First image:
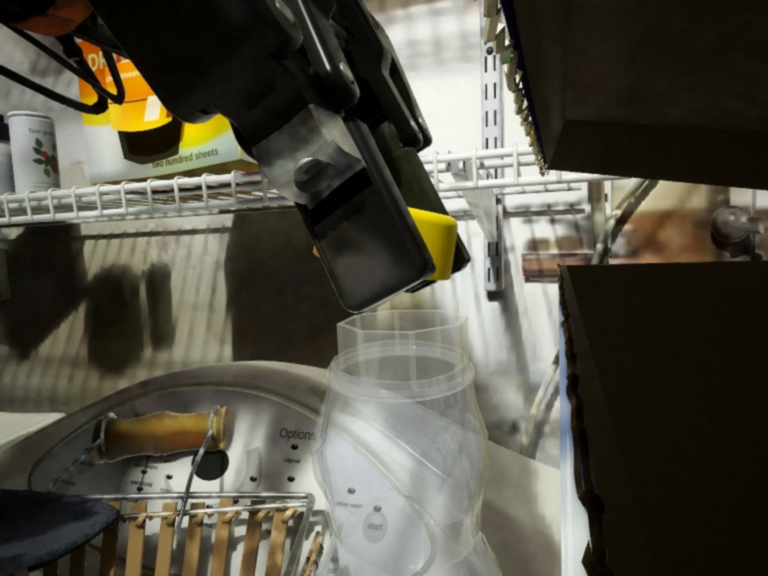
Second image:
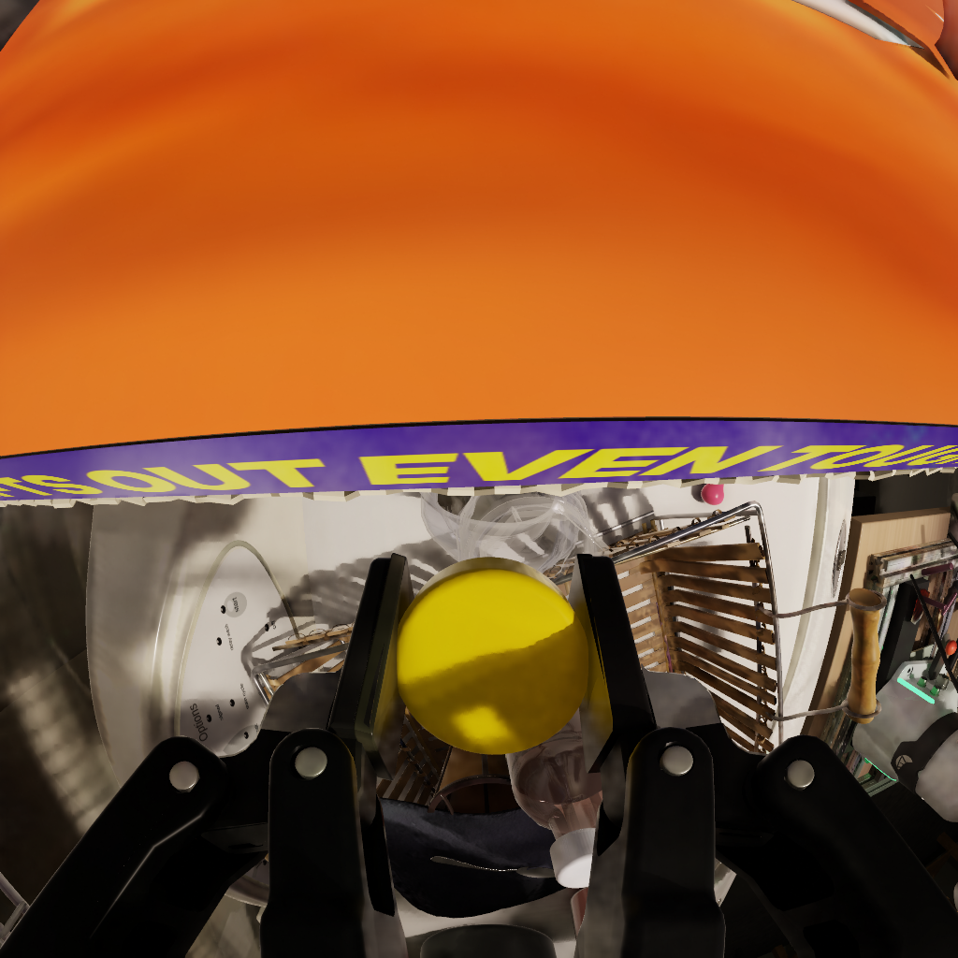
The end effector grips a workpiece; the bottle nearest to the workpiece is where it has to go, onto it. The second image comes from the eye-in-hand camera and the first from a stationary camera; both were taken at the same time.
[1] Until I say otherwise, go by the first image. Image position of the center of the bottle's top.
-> (403, 319)
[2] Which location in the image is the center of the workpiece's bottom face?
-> (381, 266)
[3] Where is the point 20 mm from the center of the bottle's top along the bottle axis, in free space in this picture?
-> (399, 232)
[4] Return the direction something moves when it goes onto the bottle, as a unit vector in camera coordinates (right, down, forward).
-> [0.05, 0.99, 0.12]
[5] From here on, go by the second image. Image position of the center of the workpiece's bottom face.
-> (491, 643)
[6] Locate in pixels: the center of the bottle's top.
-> (546, 578)
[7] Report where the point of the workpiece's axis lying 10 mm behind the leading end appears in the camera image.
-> (491, 658)
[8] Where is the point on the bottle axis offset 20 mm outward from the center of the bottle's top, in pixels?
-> (564, 616)
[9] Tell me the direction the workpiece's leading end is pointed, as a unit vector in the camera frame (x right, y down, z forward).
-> [0.03, 0.07, 1.00]
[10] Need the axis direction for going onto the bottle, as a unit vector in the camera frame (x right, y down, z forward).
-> [-0.03, -0.15, 0.99]
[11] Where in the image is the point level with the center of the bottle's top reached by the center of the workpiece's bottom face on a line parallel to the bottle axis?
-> (488, 619)
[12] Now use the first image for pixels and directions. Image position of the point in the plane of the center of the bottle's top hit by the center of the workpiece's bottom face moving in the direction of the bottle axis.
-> (384, 309)
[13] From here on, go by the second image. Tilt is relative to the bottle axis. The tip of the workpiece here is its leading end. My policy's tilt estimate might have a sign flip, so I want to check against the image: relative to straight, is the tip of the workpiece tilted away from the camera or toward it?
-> The tip is tilted away from the camera.
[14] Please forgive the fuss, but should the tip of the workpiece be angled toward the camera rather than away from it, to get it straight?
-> Yes
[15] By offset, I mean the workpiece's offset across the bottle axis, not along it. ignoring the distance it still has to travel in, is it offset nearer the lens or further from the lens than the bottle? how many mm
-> further from the lens, 5.9 mm
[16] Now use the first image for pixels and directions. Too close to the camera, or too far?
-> Too far.
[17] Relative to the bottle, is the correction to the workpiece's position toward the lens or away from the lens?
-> Toward the lens
